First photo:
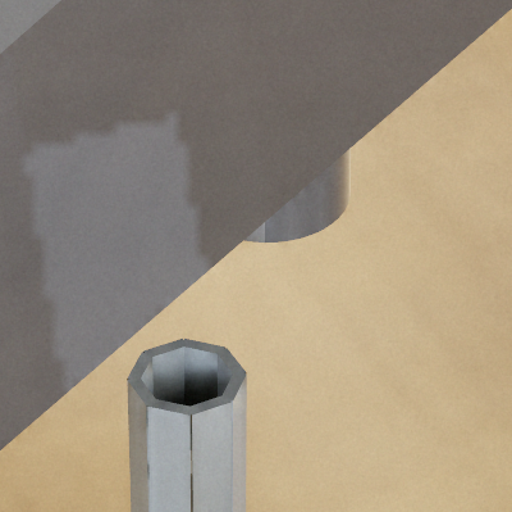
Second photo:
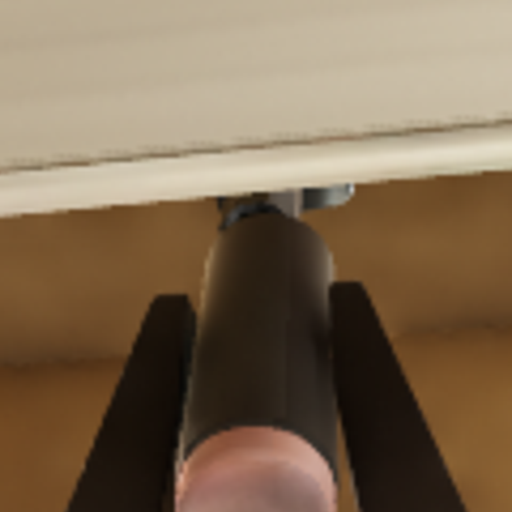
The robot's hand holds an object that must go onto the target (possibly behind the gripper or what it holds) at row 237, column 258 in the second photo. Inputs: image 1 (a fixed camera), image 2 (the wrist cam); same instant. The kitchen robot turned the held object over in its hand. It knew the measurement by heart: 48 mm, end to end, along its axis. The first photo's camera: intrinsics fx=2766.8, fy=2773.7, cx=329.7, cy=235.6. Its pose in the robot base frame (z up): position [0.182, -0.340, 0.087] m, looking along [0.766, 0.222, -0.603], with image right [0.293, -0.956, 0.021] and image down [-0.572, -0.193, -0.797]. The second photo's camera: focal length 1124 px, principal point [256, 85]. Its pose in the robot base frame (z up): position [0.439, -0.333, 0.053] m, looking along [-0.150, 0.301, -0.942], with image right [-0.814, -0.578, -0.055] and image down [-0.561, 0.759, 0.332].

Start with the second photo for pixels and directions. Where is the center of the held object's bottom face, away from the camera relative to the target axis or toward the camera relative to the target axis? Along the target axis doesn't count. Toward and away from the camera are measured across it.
toward
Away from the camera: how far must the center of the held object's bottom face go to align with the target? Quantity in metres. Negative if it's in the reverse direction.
0.0083
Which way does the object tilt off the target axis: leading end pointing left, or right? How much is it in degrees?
left, 1°
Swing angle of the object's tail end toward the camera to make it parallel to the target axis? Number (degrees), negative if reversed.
1
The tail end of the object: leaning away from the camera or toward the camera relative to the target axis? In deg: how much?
away, 1°
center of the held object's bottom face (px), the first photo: [267, 191]
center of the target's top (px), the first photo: [186, 376]
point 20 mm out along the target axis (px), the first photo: [184, 228]
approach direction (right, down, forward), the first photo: [-0.02, 0.80, 0.60]
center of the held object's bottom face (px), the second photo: [270, 270]
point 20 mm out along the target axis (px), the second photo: [251, 303]
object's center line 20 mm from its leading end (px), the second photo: [264, 355]
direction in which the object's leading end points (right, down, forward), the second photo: [0.04, -0.35, 0.94]
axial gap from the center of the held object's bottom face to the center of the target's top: 0.0251 m
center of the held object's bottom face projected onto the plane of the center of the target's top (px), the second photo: [277, 191]
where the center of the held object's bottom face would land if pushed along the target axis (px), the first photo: [265, 378]
